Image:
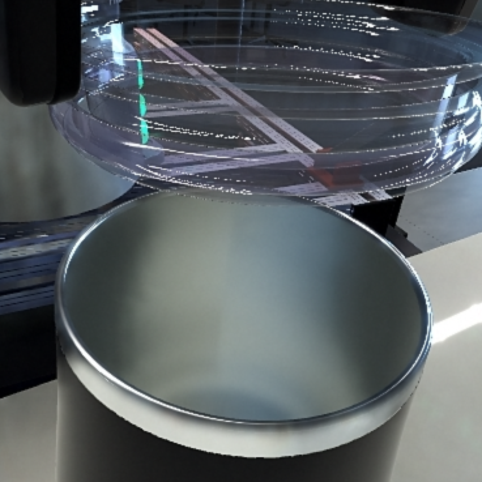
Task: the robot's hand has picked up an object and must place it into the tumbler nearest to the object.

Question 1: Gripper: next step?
Swing the object's top 2.9 degrees right, pivoting on its leading end. Then guide it straight in.
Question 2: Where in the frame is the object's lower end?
(261, 118)
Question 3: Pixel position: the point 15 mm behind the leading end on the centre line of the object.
(267, 32)
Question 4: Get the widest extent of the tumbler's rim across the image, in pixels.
358 px
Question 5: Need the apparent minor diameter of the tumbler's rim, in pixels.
228 px
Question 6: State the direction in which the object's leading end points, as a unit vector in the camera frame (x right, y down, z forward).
[-0.03, 0.88, 0.48]
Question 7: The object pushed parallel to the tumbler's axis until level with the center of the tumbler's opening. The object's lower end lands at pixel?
(242, 267)
